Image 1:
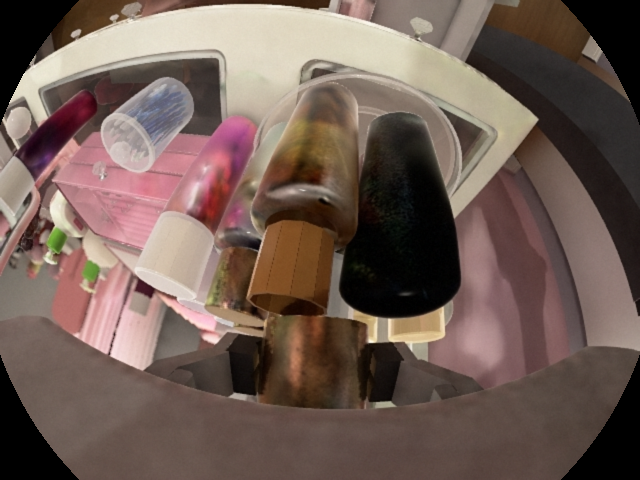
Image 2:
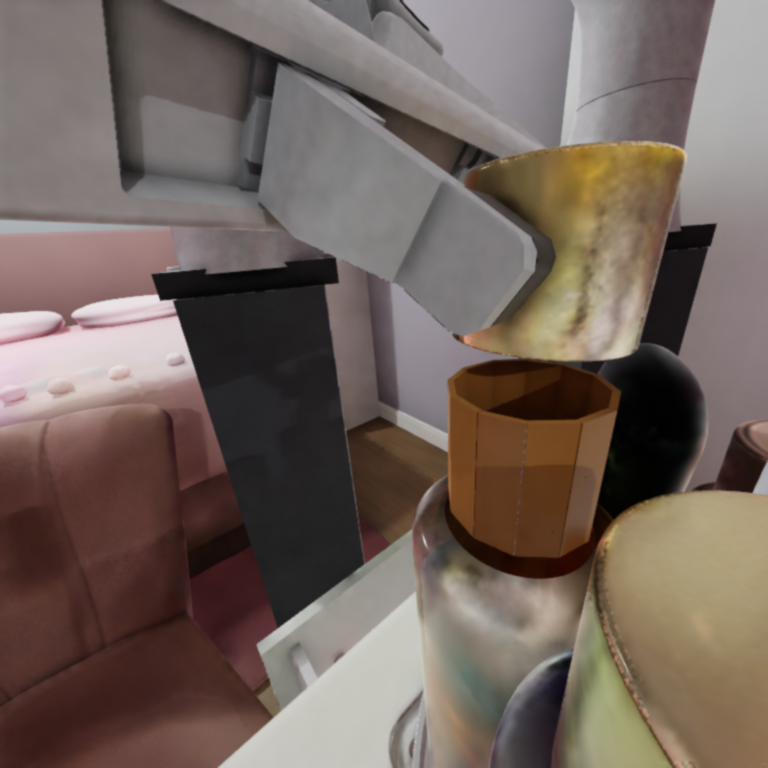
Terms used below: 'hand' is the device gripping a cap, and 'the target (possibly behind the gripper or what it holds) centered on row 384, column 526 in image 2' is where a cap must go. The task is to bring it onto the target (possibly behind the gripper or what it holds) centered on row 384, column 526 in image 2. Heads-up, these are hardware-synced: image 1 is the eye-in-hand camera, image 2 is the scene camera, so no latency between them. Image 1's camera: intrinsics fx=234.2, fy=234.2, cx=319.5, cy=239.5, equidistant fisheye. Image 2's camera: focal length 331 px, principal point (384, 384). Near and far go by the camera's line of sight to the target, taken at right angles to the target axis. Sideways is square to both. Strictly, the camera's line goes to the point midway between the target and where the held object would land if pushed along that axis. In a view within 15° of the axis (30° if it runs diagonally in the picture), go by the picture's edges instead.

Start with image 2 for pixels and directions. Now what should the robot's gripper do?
Tilt the cap's tail end 2.9° left and 2.5° towards the camera, pivoting on its leading end. Shift the cap 0.9 mm left and 13.4 mm towards the camera. Then slide it straight on.
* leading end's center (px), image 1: (316, 326)
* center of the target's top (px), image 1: (286, 307)
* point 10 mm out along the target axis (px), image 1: (283, 331)
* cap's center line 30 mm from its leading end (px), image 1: (312, 402)
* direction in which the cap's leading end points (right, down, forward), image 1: [0.05, -0.86, 0.52]
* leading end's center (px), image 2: (536, 336)
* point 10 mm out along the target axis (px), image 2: (531, 339)
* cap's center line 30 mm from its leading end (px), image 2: (558, 195)
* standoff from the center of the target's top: 6.9 mm
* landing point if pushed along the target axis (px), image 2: (533, 363)
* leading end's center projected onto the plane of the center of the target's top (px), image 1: (318, 309)

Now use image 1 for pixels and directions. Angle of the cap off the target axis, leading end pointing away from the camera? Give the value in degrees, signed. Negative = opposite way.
-1.7

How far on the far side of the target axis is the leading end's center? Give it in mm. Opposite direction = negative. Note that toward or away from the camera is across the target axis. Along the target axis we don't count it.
-4.2

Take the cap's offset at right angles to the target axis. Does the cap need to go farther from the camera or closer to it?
Farther from the camera, by 4.2 mm.
